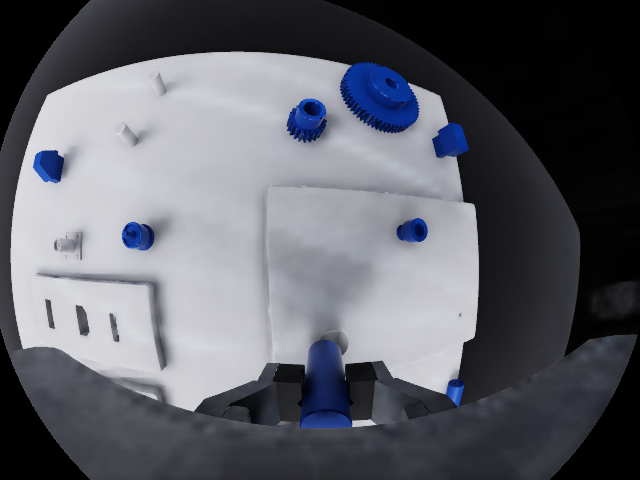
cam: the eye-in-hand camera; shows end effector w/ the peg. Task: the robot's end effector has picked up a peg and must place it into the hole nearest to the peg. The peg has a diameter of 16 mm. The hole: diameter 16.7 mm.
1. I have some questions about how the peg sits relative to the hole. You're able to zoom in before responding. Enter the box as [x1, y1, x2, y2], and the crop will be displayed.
[250, 290, 410, 450]
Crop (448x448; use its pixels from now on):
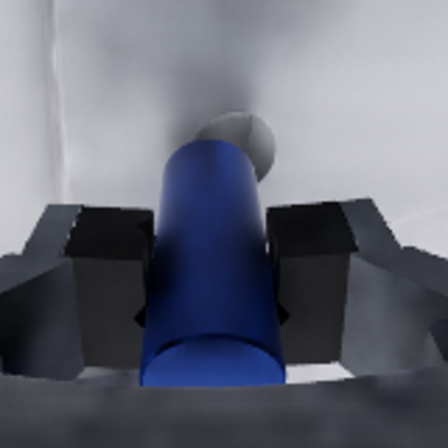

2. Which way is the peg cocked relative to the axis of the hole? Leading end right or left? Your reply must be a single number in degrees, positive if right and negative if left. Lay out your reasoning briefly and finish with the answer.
Leading end at (208, 177)
30 mm back along its center line: (211, 283)
If it were straight, that would be at (273, 261)
The difference has a component of 59.7 px left
At about 7.27 px/mm, that's 59.7 / 7.27 = 8.2 mm
Its rear end leans asin(8.2 / 30) = 16° that way, so its leading end points right
Final answer: 16

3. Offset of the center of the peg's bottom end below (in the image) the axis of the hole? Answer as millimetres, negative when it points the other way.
1.2

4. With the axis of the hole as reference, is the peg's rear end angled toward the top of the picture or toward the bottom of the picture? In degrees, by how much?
5 deg down

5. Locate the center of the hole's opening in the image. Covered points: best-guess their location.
(234, 154)

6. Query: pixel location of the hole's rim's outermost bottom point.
(233, 194)

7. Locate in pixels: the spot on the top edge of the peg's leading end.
(209, 137)

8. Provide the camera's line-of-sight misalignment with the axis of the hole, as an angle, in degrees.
29

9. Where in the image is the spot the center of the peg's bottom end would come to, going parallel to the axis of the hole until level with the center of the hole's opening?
(198, 164)
